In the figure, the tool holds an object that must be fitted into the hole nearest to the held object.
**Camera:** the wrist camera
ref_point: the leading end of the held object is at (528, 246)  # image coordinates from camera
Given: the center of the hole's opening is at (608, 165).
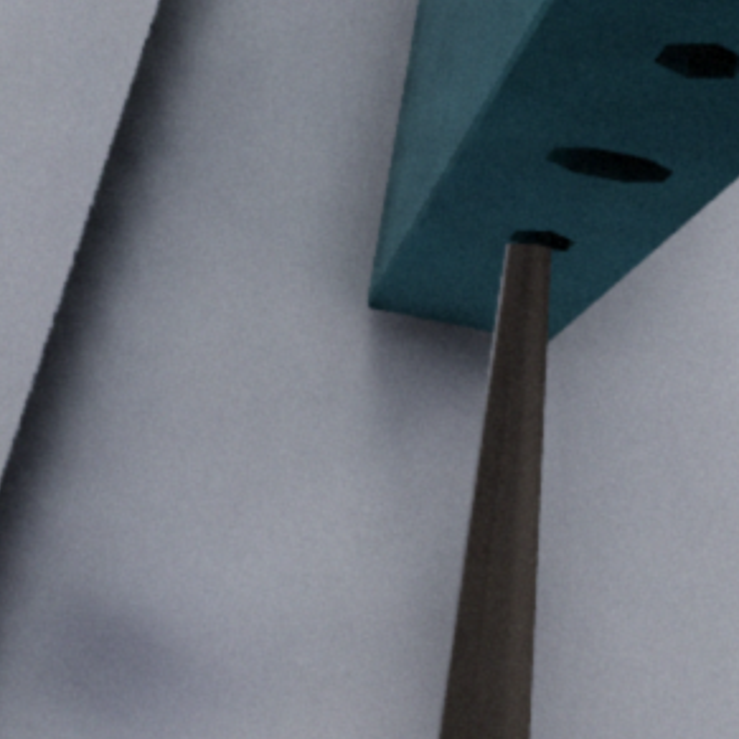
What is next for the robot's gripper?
Swing the object's back end 3° left and 12° to the near side, pivoting on its leading end. Move the object 3.7 mm right and 3.9 mm to the far side. Then guide it straight in.
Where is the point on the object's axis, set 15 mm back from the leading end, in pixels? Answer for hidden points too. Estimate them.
(502, 529)
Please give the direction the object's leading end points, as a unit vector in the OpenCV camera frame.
[0.10, -0.99, 0.08]
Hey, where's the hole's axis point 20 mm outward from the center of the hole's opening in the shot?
(561, 519)
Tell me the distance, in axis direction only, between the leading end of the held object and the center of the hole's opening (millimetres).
6.5
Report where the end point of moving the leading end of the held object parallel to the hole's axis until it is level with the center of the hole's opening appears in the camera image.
(545, 132)
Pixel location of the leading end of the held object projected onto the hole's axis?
(594, 275)
